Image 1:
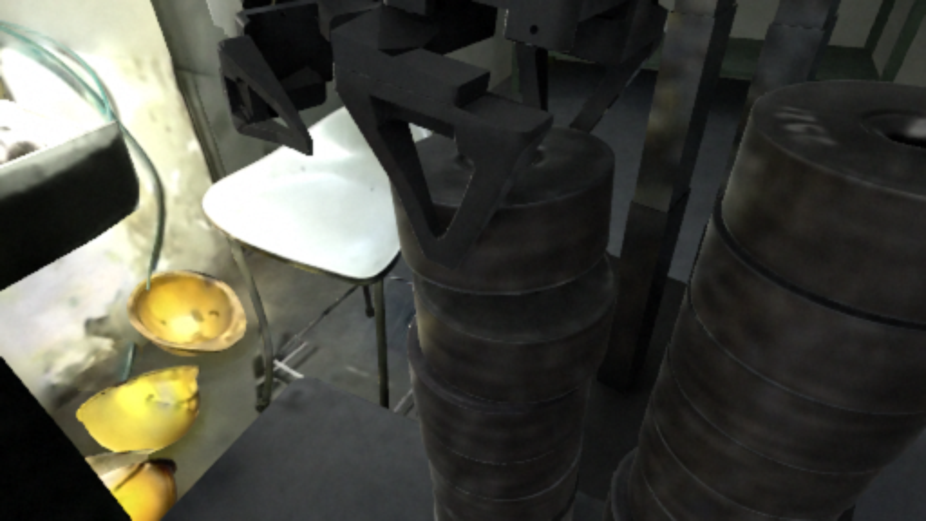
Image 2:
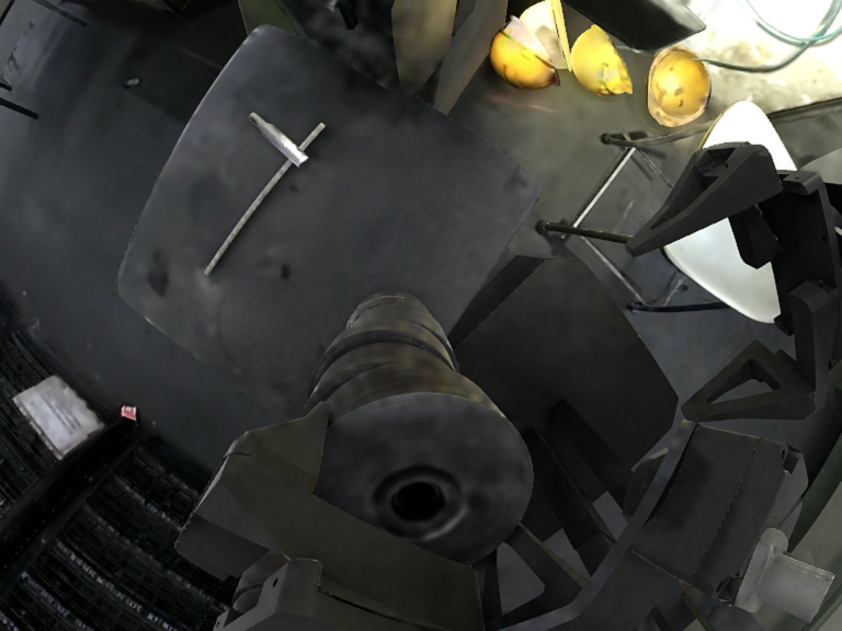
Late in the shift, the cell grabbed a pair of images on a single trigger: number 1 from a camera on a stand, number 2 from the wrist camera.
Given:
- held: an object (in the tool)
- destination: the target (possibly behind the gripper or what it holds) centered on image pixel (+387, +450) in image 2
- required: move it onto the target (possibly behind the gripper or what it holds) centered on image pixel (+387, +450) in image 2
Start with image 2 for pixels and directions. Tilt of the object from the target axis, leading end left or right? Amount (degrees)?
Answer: Left, 6 degrees
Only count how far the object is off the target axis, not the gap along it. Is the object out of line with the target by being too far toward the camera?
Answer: Yes
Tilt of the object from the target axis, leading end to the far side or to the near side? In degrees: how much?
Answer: Far side, 2 degrees
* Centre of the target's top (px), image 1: (514, 267)
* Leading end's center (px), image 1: (502, 236)
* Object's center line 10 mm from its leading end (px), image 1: (501, 217)
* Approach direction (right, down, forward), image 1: [0.03, 0.80, 0.61]
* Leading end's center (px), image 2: (407, 455)
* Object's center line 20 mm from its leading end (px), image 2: (412, 477)
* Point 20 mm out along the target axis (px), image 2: (385, 472)
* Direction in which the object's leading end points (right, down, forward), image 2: [-0.14, -0.15, 0.98]
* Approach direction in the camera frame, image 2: [-0.04, -0.19, 0.98]
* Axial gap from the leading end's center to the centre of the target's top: 11 mm
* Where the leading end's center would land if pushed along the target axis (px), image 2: (407, 444)
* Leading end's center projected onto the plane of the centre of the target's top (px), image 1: (502, 254)
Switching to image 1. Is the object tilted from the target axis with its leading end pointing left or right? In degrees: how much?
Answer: Right, 3 degrees
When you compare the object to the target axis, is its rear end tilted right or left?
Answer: Left
